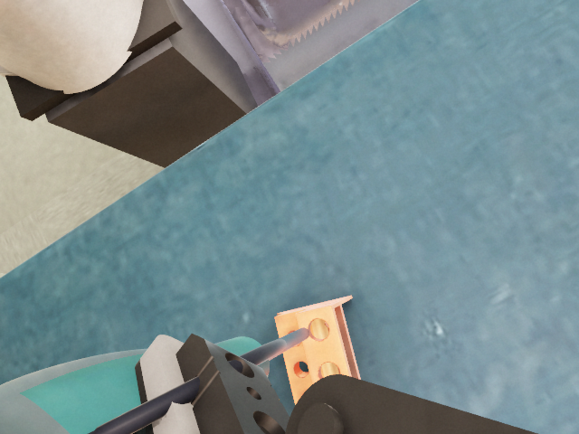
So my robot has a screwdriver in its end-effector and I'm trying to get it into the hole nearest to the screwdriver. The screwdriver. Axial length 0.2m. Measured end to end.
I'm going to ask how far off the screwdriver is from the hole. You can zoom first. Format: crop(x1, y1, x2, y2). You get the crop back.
crop(250, 280, 350, 380)
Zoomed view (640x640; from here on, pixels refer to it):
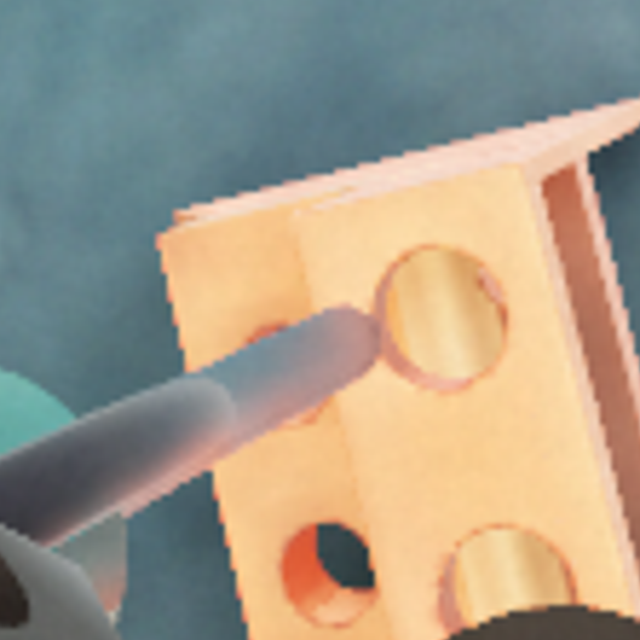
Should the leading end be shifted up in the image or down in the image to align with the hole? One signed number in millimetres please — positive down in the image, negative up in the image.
3.9
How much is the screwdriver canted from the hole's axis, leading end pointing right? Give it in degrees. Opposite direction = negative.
1
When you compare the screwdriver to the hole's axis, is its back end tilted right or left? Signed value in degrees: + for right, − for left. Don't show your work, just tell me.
-1
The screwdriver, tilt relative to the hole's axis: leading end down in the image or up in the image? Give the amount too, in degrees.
Down, 1°
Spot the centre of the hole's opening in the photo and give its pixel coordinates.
(438, 319)
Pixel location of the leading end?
(369, 329)
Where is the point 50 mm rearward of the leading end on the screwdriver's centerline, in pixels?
(196, 420)
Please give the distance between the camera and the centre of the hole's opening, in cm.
29.5 cm
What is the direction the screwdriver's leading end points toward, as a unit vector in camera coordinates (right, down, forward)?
[0.26, 0.11, 0.96]
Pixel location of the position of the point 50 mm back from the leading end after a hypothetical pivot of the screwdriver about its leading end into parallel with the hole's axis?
(209, 431)
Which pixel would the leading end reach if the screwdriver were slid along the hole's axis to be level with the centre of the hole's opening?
(455, 275)
